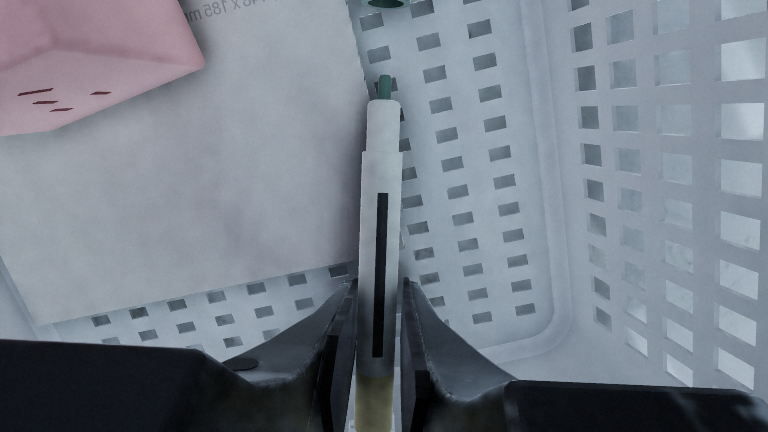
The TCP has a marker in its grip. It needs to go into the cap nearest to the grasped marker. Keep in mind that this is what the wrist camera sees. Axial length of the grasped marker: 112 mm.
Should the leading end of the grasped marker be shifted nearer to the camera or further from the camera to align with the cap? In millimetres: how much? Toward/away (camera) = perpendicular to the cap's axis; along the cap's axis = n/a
Nearer, 3.0 mm
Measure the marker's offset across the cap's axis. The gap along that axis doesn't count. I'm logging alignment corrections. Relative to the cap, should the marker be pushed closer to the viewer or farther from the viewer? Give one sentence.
It should be pushed closer to the viewer.
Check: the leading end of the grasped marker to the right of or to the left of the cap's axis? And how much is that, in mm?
Right, 0.4 mm
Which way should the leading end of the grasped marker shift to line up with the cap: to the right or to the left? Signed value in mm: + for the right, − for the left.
-0.4
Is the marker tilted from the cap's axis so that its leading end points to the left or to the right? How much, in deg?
0°
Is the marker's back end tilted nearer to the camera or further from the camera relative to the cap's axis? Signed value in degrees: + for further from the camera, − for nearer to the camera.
-8
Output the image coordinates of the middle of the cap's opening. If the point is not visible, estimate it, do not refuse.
[385, 3]
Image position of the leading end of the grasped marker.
[385, 74]
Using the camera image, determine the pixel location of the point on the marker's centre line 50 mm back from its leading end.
[379, 240]
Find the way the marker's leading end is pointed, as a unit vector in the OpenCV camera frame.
[0.03, -0.99, -0.10]
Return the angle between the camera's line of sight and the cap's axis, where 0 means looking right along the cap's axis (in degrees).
77°
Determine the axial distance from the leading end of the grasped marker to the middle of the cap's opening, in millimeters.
18.6 mm
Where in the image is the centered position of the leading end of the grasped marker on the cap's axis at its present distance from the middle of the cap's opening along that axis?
[383, 73]
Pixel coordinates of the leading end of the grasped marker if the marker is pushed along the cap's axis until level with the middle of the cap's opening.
[387, 6]
